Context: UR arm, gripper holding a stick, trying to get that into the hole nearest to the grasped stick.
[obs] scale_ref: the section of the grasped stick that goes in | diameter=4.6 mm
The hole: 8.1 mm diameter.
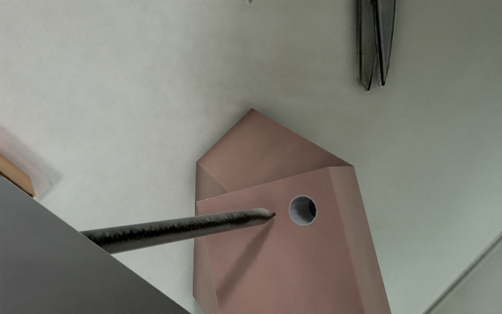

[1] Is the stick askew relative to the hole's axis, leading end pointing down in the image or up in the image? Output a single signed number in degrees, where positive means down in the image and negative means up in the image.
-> 1.3

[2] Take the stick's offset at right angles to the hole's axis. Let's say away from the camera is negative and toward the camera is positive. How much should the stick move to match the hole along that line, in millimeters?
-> +8.0 mm

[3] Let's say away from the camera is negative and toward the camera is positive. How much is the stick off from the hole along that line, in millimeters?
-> -8.0 mm

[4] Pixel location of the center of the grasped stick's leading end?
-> (274, 214)

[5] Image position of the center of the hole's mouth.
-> (302, 210)

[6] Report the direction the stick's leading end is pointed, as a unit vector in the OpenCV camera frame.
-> [0.48, 0.03, 0.88]

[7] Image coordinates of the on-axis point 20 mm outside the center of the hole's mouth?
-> (271, 217)

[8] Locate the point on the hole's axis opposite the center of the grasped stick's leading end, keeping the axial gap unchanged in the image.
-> (300, 210)

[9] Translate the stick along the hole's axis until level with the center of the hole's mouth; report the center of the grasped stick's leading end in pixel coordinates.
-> (277, 213)

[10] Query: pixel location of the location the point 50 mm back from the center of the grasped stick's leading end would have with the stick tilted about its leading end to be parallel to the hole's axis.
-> (163, 238)
